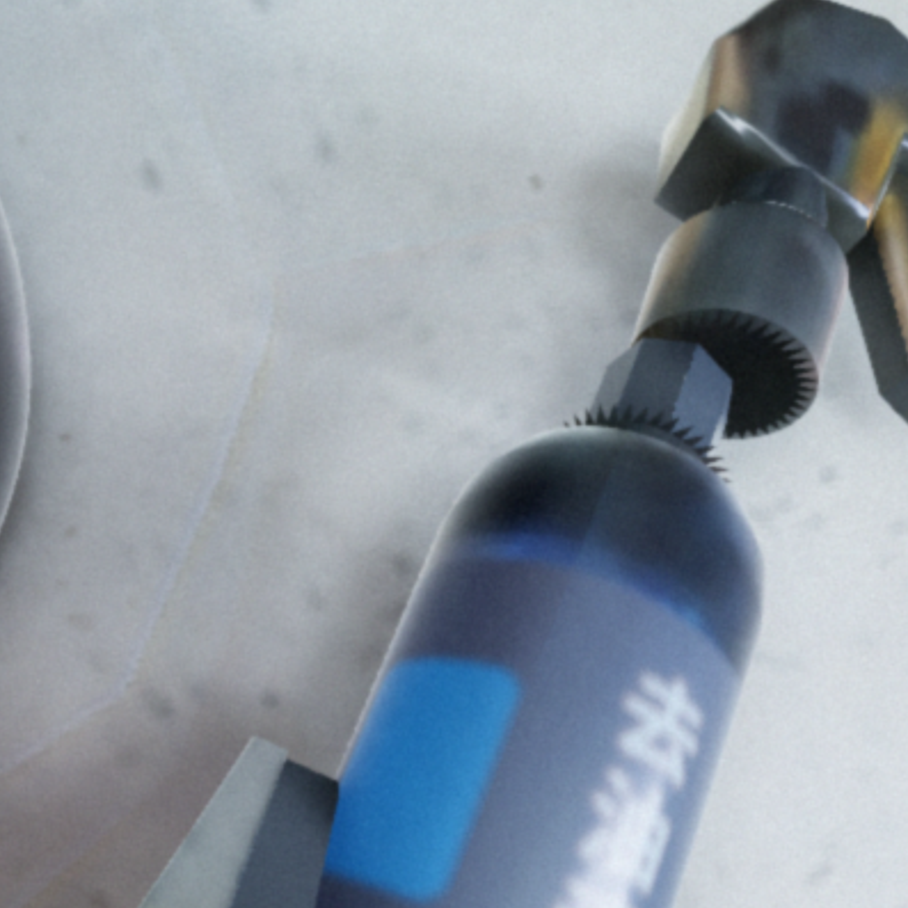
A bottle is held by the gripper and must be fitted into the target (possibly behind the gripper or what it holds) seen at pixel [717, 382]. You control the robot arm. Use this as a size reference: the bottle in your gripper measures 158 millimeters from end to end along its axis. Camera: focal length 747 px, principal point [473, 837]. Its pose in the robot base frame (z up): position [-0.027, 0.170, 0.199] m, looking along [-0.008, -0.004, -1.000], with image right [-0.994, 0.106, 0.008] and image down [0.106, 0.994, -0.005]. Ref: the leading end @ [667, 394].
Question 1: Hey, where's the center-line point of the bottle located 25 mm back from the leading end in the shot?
[617, 528]

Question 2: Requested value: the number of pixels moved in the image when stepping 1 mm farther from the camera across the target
4.3

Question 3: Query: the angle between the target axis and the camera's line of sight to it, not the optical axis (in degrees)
56

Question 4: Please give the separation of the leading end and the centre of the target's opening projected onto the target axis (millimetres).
3.2

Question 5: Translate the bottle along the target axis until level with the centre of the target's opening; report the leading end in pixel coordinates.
[673, 374]

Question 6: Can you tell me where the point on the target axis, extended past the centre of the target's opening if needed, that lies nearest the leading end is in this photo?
[711, 402]

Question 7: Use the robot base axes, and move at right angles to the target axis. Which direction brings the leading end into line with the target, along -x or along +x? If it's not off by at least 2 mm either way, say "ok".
-x

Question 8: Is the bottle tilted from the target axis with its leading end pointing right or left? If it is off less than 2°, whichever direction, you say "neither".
right

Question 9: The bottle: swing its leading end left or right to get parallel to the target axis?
left

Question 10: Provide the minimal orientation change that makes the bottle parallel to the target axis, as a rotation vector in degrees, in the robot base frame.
[-9, 4, 4]

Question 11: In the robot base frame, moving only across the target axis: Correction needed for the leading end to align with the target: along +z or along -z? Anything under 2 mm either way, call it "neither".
neither

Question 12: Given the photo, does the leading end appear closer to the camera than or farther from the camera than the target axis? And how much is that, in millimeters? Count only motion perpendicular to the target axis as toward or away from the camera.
0.4 mm farther

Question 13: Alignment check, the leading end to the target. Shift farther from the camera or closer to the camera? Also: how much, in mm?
0.4 mm closer

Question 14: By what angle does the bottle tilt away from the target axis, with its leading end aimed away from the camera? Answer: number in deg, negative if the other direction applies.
10
